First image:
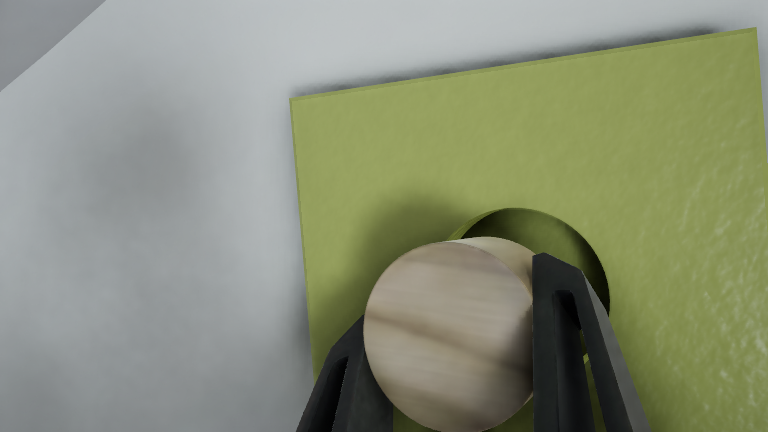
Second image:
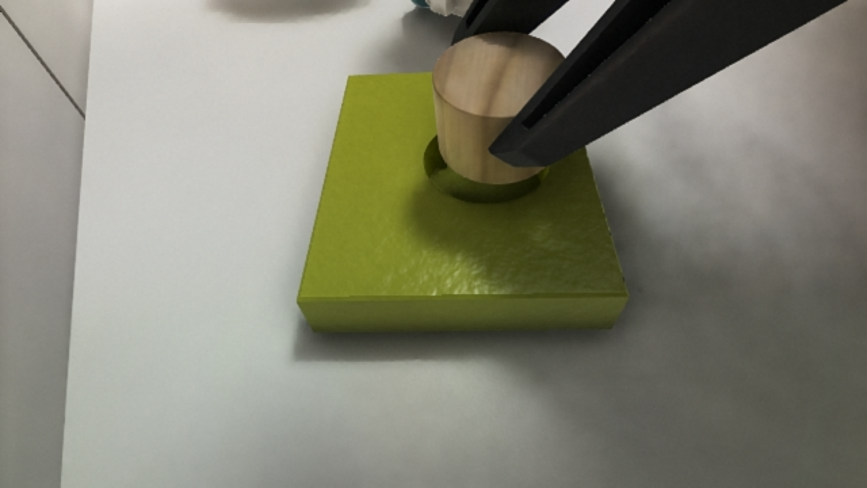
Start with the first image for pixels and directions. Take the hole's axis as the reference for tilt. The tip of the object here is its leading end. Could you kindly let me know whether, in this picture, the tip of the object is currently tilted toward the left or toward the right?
The tip is tilted toward the right.

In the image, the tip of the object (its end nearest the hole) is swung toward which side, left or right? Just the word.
right

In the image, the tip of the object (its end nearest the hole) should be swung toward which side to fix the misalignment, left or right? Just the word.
left

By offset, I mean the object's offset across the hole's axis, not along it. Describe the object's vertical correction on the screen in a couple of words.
Move it up

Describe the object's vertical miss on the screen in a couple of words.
Too far down

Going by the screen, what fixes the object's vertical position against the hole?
Bring it higher

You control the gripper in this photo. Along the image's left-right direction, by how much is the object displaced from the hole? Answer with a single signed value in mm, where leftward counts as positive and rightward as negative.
+3.4 mm

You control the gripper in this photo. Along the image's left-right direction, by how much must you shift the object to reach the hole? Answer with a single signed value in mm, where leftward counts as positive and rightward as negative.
-3.4 mm
